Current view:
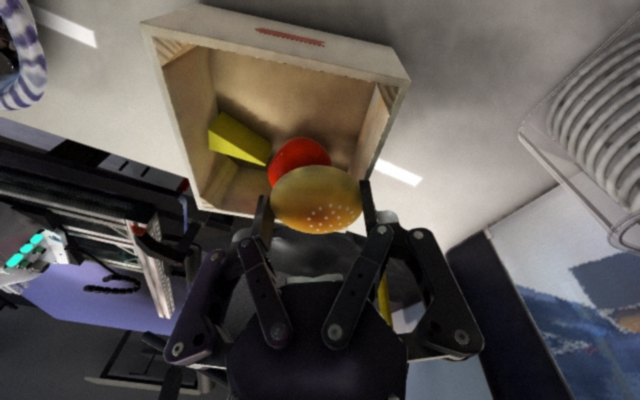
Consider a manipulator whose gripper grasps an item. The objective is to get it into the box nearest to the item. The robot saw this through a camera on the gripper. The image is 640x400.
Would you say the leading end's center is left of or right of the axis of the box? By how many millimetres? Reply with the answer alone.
right, 34 mm
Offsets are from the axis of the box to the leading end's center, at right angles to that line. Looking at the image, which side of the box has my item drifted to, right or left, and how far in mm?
Right, 34 mm
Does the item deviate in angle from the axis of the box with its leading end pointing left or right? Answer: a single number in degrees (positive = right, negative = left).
-5
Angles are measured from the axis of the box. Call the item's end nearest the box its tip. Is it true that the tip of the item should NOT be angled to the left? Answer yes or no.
yes
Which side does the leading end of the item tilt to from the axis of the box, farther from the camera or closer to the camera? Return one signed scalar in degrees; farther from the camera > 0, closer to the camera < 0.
-2
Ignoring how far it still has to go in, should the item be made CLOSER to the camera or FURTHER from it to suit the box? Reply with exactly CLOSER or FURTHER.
CLOSER
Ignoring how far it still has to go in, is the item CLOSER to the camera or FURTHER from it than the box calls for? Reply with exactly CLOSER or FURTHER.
FURTHER
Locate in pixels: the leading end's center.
(317, 198)
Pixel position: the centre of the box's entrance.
(276, 162)
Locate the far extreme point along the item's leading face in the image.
(309, 223)
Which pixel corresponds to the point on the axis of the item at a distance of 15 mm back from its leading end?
(317, 214)
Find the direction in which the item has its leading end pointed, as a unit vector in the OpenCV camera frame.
[-0.01, -0.76, 0.65]
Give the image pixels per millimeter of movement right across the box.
1.5
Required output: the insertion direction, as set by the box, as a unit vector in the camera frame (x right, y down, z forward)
[0.07, -0.72, 0.69]
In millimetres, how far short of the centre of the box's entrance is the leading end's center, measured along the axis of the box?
3 mm
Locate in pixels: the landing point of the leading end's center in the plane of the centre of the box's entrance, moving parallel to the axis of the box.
(317, 195)
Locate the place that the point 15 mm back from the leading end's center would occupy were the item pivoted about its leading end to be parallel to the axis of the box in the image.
(315, 213)
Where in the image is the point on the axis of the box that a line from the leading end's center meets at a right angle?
(275, 165)
